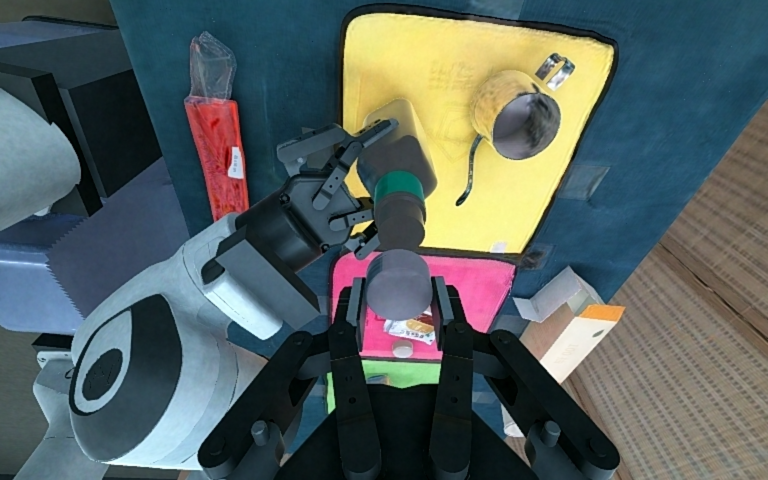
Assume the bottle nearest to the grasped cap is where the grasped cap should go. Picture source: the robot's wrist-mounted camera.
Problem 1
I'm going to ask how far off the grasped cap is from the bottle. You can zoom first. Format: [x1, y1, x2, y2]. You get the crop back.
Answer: [330, 170, 480, 320]
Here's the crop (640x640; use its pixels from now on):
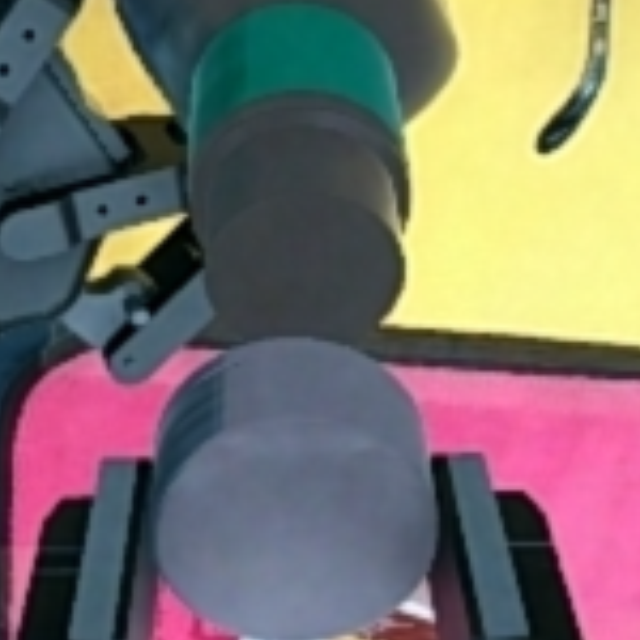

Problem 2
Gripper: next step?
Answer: Tilt the grasped cap's tail end 7.3 degrees further from the camera, pivoting on its leading end. Move the grasped cap 3.9 mm to the right and 10.1 mm nearer to the camera. Then push it straight on.
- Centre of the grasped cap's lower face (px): (290, 450)
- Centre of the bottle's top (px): (304, 277)
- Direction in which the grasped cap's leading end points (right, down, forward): [0.01, -0.51, 0.86]
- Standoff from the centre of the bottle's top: 27.8 mm
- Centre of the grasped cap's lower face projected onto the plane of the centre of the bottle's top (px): (282, 329)
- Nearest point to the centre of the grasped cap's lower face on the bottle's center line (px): (313, 397)
